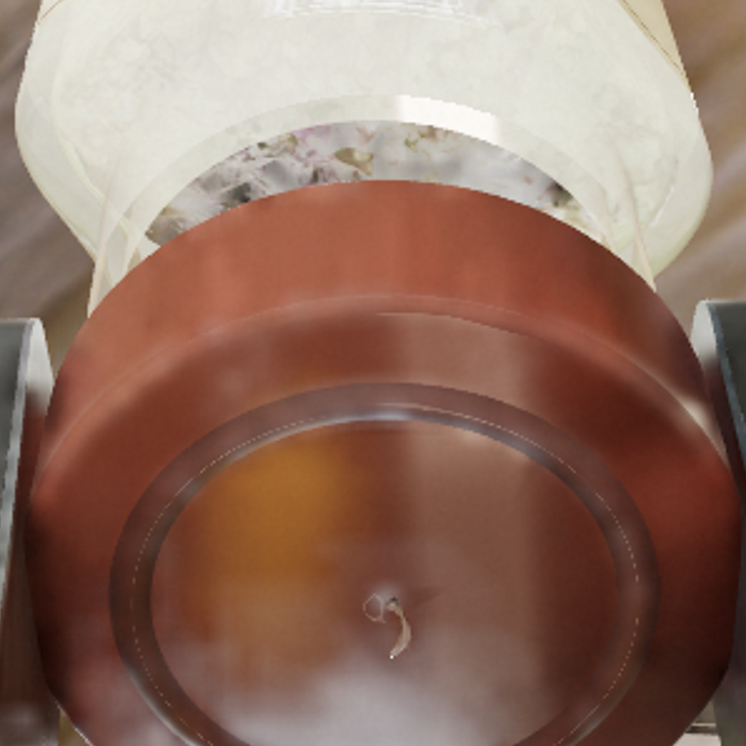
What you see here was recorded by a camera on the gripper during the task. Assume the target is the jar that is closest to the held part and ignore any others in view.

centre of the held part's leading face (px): [378, 465]
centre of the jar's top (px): [372, 337]
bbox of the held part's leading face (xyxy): [44, 177, 713, 712]
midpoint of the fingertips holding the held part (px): [376, 362]
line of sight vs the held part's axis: 41°

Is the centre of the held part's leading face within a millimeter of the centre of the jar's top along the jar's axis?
no
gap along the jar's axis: 5.4 mm
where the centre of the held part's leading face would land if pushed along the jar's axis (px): [376, 411]
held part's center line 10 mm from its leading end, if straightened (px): [382, 578]

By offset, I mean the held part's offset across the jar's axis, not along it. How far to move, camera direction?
6.3 mm toward the camera.

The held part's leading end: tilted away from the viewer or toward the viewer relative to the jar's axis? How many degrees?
away, 1°
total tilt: 1°
